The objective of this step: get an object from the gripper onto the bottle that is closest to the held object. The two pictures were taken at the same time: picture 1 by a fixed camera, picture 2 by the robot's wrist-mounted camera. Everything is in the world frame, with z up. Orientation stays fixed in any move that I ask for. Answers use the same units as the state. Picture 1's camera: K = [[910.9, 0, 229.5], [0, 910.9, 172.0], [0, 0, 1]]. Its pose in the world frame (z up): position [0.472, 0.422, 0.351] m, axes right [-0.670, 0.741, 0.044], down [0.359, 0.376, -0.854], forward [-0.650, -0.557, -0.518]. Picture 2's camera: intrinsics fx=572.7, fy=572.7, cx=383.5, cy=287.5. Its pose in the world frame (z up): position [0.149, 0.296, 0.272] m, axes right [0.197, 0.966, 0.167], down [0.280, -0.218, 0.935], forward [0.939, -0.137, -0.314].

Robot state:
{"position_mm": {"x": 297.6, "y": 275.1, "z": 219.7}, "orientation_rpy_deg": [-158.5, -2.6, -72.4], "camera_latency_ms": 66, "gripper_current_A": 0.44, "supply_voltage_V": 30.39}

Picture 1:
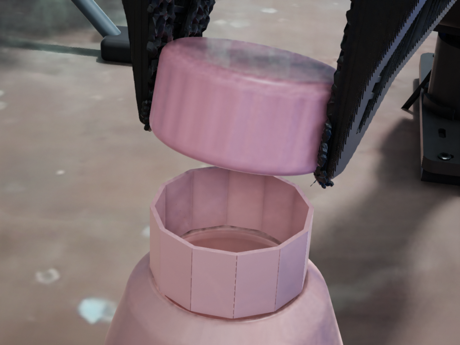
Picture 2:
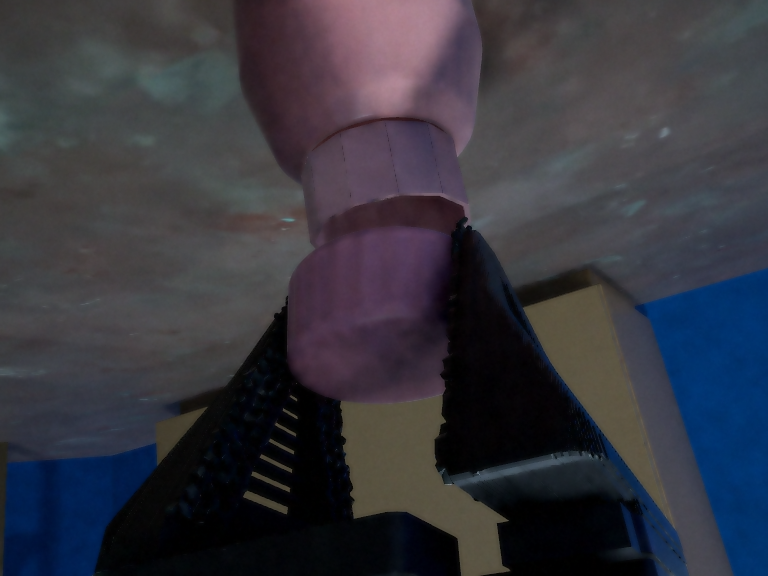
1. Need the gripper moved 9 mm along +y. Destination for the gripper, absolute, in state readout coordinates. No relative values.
{"x": 297.6, "y": 284.1, "z": 219.7}
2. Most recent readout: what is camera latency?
66 ms
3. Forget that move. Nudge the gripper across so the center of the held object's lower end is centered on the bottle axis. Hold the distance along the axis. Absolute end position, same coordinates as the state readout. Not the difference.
{"x": 303.4, "y": 278.4, "z": 219.7}
